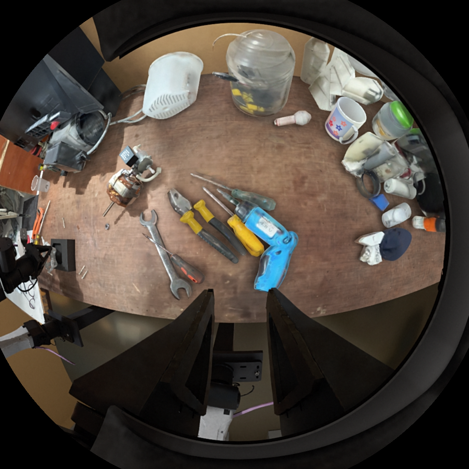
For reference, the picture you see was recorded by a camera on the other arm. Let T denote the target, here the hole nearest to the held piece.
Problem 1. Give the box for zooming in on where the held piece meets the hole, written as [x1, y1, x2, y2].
[0, 200, 100, 300]
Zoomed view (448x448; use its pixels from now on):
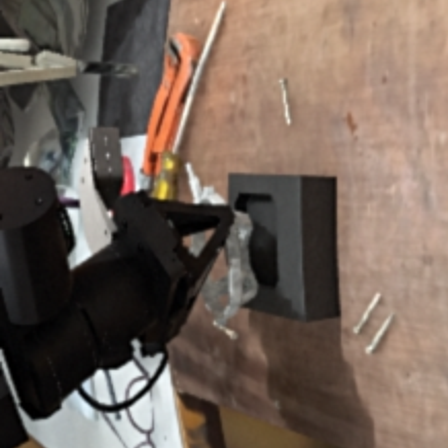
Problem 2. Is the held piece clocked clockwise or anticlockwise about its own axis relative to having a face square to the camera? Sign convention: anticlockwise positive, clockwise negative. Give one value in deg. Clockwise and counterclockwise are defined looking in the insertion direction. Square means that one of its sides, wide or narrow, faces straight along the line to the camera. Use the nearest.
-7
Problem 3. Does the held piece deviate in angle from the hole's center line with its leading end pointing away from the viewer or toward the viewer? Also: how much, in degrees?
8° toward
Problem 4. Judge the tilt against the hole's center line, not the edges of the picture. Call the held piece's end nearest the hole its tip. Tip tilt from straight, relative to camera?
8° toward the camera.
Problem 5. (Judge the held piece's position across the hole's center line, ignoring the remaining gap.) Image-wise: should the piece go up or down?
Up
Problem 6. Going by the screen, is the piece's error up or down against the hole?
The error is down on the screen.
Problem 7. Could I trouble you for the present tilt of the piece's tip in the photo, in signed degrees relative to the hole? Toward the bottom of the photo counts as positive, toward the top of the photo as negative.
-3°
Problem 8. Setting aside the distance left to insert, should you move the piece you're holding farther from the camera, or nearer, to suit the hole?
Nearer
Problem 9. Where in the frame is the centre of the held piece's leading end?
[241, 253]
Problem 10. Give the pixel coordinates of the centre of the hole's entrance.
[255, 240]
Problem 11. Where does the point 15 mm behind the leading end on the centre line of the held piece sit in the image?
[225, 255]
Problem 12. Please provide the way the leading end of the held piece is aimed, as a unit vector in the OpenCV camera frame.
[0.15, -0.03, 0.99]
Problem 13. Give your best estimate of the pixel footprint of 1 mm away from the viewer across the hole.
0.6
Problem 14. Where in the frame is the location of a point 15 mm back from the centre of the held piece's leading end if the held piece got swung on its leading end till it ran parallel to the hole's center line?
[226, 254]
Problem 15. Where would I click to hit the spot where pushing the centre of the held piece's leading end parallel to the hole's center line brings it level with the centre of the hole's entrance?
[248, 252]
